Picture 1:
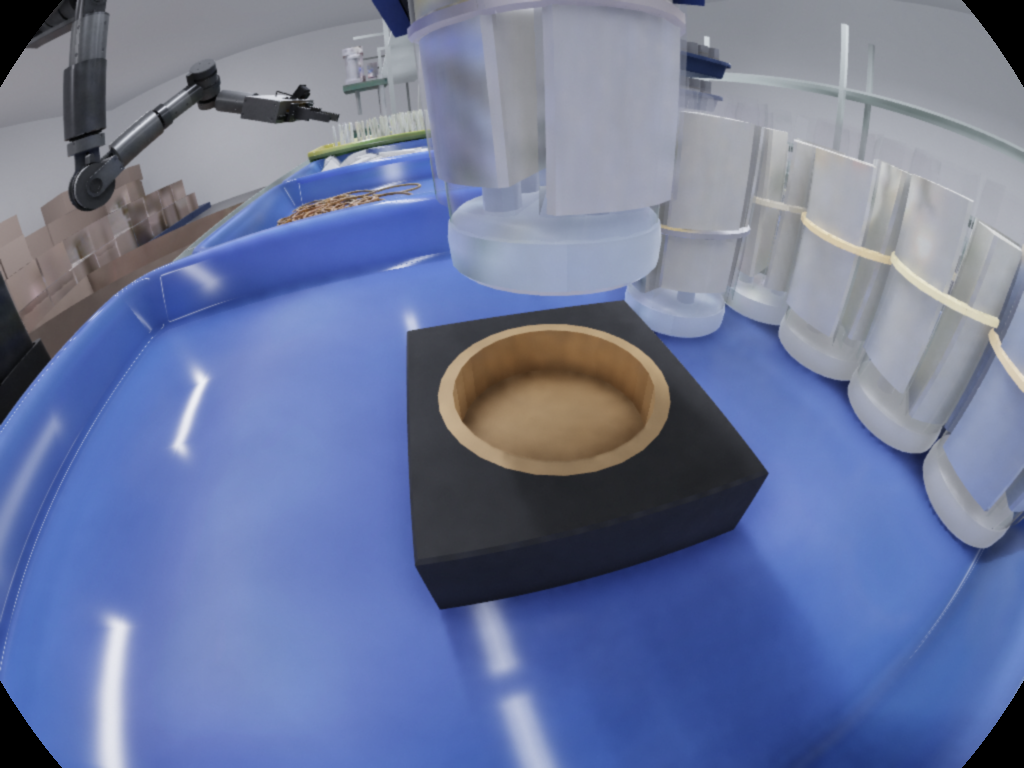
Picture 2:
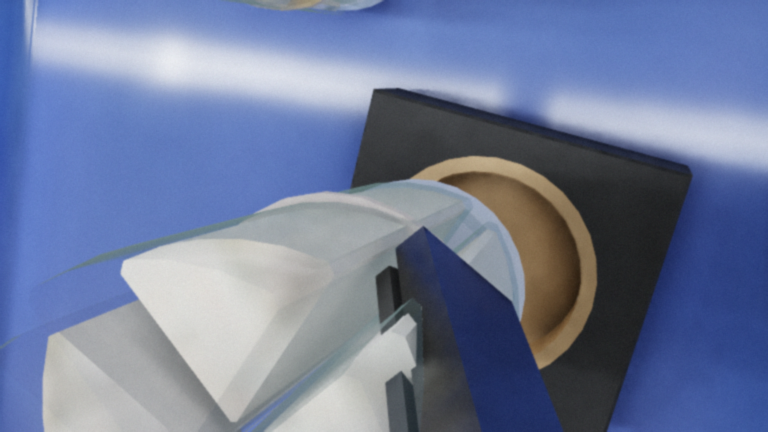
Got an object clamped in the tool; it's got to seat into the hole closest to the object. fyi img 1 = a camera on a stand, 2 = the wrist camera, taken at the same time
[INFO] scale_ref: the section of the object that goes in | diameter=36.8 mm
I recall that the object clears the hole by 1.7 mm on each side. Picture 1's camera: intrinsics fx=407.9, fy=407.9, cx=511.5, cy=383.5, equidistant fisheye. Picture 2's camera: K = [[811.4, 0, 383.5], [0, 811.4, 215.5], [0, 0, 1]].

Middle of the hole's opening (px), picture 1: [554, 383]
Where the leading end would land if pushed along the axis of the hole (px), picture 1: [553, 364]
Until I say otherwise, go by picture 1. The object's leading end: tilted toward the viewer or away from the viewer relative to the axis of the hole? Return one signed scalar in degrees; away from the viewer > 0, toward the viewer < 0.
-1
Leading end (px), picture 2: [420, 282]
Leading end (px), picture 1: [554, 254]
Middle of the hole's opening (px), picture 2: [478, 271]
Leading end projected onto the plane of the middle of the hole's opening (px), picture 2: [451, 254]
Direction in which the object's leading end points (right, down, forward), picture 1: [0.06, 0.79, 0.62]
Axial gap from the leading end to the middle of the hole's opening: 24.3 mm
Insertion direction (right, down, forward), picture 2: [0.30, -0.15, 0.94]
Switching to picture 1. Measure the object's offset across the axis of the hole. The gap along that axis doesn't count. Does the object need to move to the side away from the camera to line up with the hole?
No
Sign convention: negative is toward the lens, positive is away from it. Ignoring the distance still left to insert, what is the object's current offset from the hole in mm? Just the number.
6.2
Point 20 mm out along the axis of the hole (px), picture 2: [456, 296]
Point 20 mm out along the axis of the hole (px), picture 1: [555, 291]
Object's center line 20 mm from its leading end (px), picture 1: [552, 143]
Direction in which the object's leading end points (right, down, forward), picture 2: [0.32, -0.16, 0.94]
